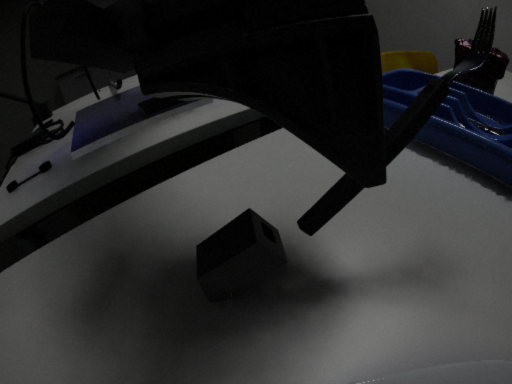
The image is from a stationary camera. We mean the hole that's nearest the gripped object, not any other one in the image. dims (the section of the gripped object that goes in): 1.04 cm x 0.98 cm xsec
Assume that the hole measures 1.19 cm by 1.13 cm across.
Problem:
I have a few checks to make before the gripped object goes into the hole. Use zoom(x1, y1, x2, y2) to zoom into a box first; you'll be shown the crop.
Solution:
zoom(240, 150, 390, 300)
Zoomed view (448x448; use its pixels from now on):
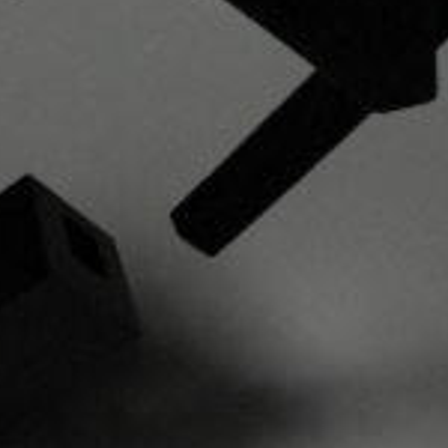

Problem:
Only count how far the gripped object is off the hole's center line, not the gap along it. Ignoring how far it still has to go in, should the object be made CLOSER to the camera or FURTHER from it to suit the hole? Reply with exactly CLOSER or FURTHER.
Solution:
CLOSER

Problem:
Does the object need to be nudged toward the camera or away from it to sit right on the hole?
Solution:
Toward it

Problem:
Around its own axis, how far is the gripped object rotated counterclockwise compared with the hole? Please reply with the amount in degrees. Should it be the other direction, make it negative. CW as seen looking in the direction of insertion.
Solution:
-13

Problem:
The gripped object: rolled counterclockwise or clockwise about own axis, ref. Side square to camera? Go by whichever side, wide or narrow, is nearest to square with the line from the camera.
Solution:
Counterclockwise

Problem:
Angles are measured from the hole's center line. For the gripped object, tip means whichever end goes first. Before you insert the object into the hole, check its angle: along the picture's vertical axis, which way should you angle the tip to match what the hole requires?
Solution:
Up

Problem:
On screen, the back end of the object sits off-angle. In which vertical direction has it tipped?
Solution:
Up

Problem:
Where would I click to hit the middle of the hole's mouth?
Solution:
(85, 246)

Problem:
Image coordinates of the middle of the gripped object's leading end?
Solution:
(189, 238)

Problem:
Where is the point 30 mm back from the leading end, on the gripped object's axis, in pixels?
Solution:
(307, 124)

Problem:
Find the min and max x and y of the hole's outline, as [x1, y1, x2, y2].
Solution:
[62, 215, 107, 278]

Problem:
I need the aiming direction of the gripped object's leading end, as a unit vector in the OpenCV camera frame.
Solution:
[-0.66, 0.70, 0.27]

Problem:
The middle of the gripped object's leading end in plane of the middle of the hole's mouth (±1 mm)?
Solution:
No

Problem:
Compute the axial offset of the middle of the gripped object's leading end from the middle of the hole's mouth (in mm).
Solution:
16.8 mm

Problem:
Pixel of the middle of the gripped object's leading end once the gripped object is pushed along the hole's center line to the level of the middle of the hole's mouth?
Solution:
(116, 284)

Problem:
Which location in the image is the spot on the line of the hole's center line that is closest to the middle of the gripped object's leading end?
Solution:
(157, 198)

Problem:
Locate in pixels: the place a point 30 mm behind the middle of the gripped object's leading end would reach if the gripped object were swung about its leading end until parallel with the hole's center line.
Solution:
(325, 146)

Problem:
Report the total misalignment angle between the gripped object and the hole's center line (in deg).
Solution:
10°
